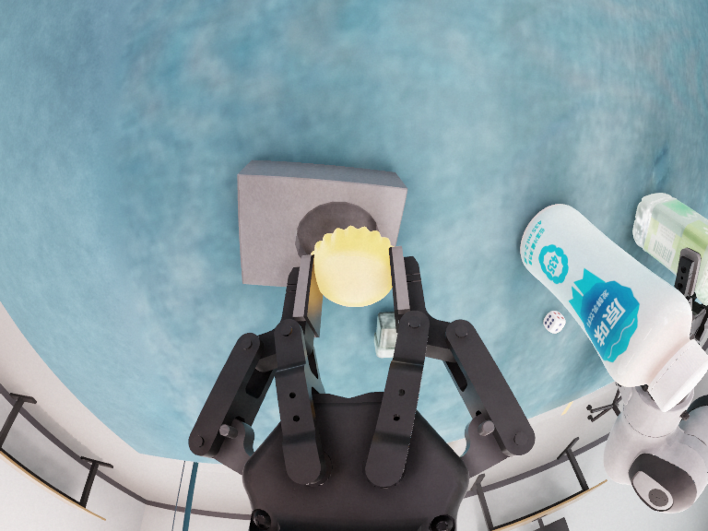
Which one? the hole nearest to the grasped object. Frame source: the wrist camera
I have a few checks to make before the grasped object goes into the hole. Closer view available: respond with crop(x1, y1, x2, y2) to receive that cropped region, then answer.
crop(250, 160, 440, 350)
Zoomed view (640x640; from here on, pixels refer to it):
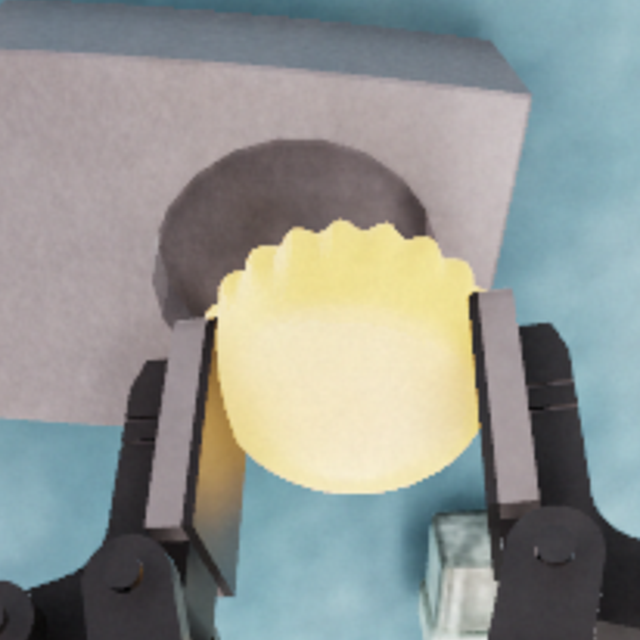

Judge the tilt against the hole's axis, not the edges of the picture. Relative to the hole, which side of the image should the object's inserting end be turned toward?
Left

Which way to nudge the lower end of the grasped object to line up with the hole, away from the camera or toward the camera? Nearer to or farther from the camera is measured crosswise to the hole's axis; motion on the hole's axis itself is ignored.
Toward

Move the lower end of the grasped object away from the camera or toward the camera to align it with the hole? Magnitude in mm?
Toward, 3.9 mm
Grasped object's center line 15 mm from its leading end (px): [351, 397]
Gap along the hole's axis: 15.5 mm
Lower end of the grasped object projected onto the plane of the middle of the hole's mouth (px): [347, 287]

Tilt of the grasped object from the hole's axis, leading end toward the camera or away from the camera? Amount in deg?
Toward, 7 degrees

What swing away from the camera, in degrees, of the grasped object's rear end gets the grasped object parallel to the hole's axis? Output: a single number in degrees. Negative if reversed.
-7
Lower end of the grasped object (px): [354, 334]

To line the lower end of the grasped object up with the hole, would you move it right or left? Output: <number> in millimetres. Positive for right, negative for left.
-8.4
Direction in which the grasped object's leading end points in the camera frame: [0.03, -0.63, 0.77]
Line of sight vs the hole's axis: 28 degrees
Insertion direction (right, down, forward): [-0.08, -0.53, 0.84]
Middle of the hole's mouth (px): [295, 273]
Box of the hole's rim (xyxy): [152, 138, 437, 392]
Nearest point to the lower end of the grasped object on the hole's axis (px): [299, 319]
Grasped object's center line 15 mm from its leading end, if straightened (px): [362, 387]
